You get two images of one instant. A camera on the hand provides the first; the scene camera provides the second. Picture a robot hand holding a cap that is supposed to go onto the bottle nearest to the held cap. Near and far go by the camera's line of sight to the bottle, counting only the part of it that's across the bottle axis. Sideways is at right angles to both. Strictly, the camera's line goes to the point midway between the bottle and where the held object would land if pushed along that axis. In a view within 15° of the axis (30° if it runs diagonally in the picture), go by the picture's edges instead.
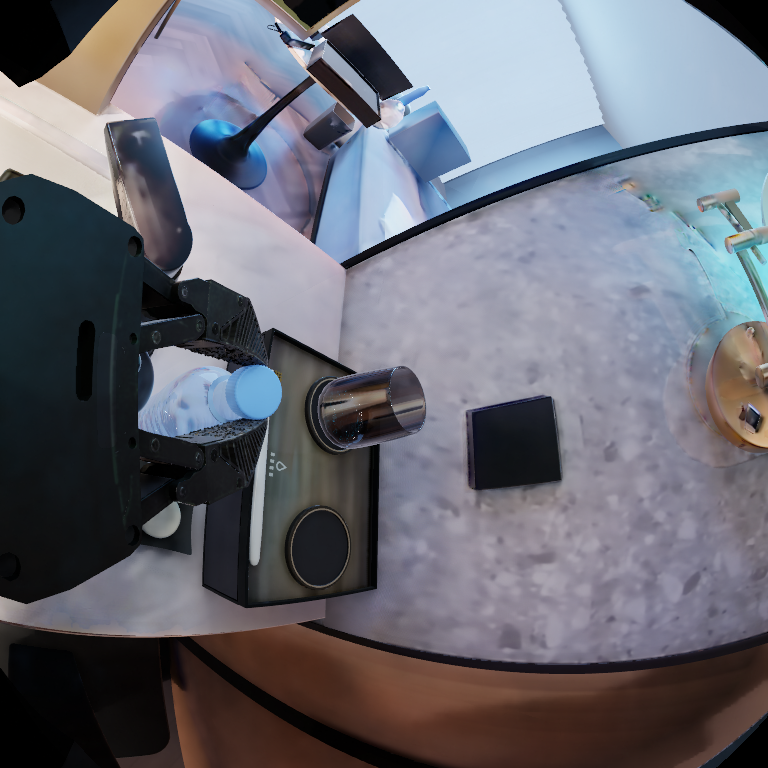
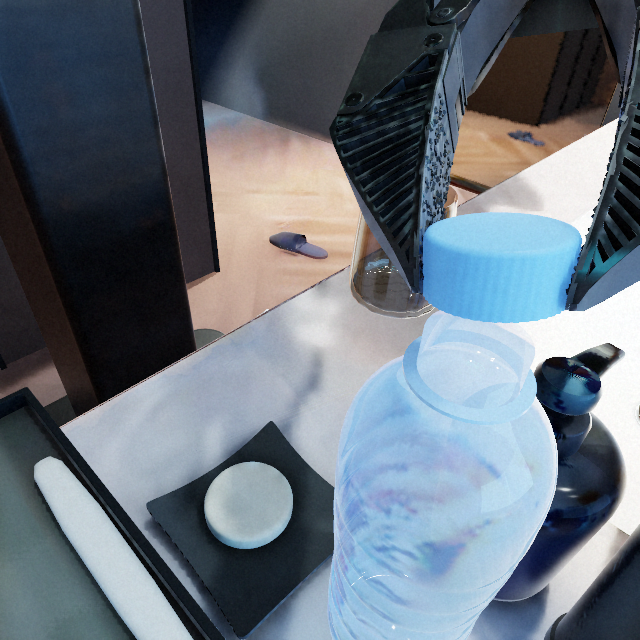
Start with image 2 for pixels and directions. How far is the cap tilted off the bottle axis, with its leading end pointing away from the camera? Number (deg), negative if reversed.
-8.4

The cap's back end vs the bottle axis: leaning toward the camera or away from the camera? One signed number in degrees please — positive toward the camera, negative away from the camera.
-8.4

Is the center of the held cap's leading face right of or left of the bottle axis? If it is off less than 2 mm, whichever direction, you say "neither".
neither

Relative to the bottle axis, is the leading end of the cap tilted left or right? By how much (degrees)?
Right, 10.9 degrees

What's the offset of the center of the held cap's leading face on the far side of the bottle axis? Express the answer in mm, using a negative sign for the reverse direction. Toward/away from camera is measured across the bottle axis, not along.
0
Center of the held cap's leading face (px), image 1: (248, 392)
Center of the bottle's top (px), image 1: (238, 396)
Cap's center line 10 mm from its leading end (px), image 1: (256, 392)
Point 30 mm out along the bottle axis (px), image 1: (266, 386)
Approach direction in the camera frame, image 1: [-0.81, 0.21, 0.55]
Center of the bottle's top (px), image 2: (478, 338)
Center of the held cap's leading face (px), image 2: (494, 292)
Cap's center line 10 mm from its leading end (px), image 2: (498, 247)
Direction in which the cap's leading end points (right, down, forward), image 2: [0.08, 0.90, 0.43]
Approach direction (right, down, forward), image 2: [-0.04, 0.79, 0.62]
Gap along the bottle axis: 13 mm
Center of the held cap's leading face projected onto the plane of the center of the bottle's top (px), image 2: (479, 337)
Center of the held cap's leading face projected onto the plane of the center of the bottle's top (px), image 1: (237, 396)

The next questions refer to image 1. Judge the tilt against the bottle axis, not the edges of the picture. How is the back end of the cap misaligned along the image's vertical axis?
Tilted down

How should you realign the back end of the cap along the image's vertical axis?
Tilt it up
